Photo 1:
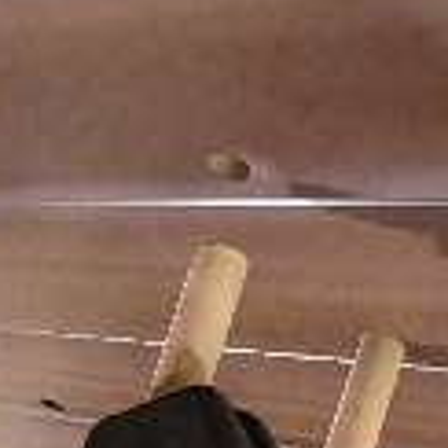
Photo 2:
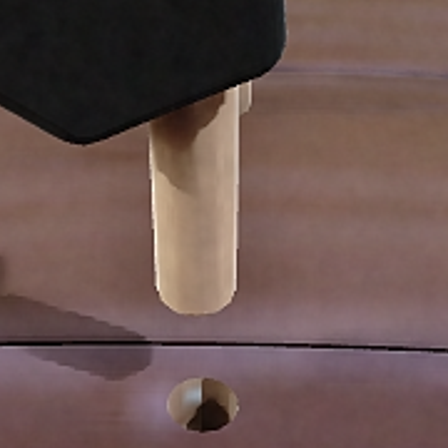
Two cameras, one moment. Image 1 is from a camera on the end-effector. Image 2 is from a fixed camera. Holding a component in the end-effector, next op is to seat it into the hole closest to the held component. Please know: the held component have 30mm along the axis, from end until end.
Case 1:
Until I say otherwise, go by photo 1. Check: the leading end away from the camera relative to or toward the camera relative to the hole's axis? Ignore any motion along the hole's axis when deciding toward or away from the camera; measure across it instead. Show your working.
Photo 1: leading end at [224, 252], hole at [231, 168]
Photo 2: leading end at [196, 295], hole at [202, 404]
Let g be the gap along the axis, d the offset away from photo 1's camera, and s the offset to the right in photo 1
s ≈ 2.5 mm
In photo 1 it looks 8.5 mm out along the axis: 0.9 g + 0.43 d = 8.5
In photo 2 it looks -0.5 mm across the axis (right is positive): 0.68 d - 0.74 s = -0.5
Solving: g = 8.5 mm, d = 2.0 mm
Final answer: away

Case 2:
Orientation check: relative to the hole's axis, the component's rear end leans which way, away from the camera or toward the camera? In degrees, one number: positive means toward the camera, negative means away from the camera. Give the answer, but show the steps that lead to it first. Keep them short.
Leading end at [224, 252]
10 mm back along its center line: [195, 341]
If it were straight, that would be at [191, 338]
The difference has a component of 1.7 px away from the camera
At about 3.12 px/mm, that's 1.7 / 3.12 = 0.5 mm
Its rear end leans asin(0.5 / 10) = 3° that way, so its leading end points toward the camera
Final answer: -3

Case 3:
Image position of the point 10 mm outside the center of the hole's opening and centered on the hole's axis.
[199, 250]

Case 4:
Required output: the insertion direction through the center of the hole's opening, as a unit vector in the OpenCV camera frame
[0.34, -0.87, 0.37]

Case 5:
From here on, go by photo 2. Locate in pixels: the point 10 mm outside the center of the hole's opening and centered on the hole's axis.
[202, 310]

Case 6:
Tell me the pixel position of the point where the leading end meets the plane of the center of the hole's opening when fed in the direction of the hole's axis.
[197, 373]

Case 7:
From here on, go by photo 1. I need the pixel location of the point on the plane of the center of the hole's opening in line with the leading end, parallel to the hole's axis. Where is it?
[250, 184]

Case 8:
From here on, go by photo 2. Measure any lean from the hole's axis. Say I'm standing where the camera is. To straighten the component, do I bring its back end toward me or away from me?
Toward

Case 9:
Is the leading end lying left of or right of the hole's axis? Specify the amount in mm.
0.4 mm left

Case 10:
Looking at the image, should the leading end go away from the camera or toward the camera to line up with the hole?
toward
